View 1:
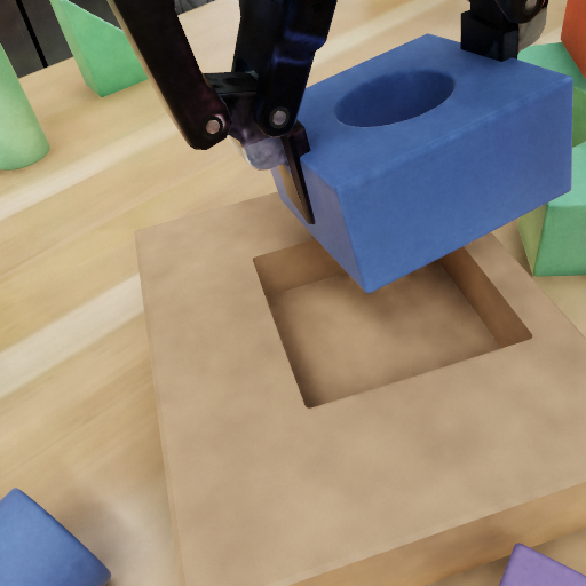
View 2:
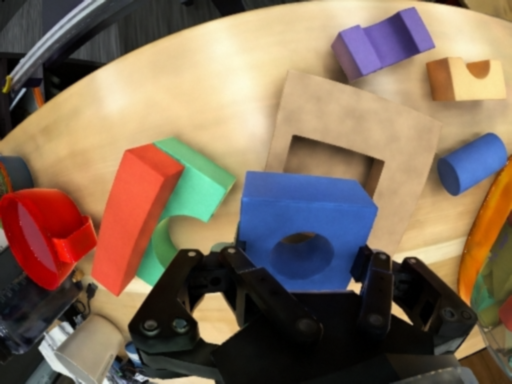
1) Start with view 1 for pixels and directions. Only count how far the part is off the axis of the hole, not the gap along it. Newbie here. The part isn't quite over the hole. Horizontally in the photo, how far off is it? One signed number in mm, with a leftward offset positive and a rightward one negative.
-11.9 mm

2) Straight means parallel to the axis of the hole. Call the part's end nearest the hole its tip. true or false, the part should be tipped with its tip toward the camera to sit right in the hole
false

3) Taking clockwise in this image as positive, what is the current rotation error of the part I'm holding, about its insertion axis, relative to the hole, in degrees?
-8°

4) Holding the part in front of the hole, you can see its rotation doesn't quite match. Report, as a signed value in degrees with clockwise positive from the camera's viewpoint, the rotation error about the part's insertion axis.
-8 degrees

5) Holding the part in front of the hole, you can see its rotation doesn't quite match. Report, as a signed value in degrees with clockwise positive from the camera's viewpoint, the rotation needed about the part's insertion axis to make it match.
+8 degrees

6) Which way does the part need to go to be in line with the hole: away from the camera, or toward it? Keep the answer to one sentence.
It needs to go toward the camera.

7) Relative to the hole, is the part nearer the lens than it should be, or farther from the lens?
Farther

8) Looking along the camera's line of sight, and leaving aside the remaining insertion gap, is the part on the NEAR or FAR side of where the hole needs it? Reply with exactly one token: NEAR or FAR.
FAR

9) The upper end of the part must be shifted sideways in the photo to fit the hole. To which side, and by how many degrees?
Right, 9°

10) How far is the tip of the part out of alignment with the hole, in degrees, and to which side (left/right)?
9 degrees, right

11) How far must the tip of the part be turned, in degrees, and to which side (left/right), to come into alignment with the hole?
9 degrees, left
